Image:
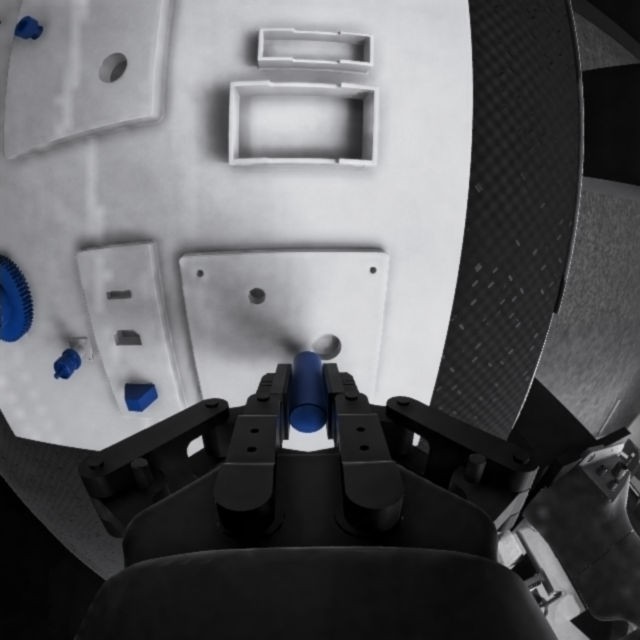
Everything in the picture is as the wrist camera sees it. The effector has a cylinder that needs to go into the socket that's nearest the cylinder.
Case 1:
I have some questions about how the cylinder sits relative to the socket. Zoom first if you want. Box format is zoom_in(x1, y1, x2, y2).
zoom_in(220, 300, 370, 450)
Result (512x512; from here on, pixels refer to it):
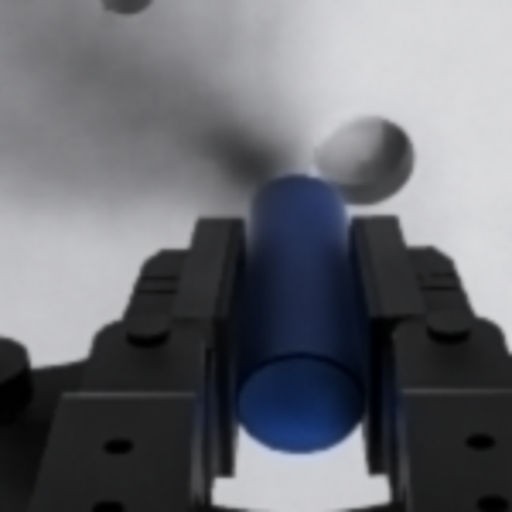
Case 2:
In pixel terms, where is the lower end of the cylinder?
[297, 218]
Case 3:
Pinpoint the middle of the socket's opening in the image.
[363, 162]
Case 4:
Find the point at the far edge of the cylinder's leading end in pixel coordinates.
[307, 260]
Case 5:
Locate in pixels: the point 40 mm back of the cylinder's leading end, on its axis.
[299, 364]
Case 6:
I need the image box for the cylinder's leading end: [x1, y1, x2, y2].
[247, 173, 347, 260]
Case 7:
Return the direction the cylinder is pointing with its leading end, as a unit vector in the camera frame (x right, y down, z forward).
[-0.04, -0.35, 0.93]
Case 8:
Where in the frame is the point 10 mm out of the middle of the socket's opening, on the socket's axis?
[371, 193]
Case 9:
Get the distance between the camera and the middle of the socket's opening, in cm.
18.3 cm
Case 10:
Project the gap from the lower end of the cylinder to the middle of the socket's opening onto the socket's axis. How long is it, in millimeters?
8.9 mm
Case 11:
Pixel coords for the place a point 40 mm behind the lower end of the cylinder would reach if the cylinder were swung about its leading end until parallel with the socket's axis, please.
[323, 381]
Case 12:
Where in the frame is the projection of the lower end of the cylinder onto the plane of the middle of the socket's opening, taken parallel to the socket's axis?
[293, 189]
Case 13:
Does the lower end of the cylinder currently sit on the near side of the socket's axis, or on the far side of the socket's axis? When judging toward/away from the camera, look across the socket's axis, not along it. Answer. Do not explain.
far side
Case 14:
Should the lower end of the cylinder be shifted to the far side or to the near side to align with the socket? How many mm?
near side, 2.4 mm
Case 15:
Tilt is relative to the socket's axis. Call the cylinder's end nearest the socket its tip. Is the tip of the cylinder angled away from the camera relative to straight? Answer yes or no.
yes
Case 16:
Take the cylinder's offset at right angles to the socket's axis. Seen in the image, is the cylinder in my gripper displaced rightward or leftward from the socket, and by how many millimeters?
Leftward, 12.5 mm
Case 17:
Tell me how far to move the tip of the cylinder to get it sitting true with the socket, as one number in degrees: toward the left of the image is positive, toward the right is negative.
4°
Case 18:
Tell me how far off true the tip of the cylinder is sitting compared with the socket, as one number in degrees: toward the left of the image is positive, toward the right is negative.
-4°
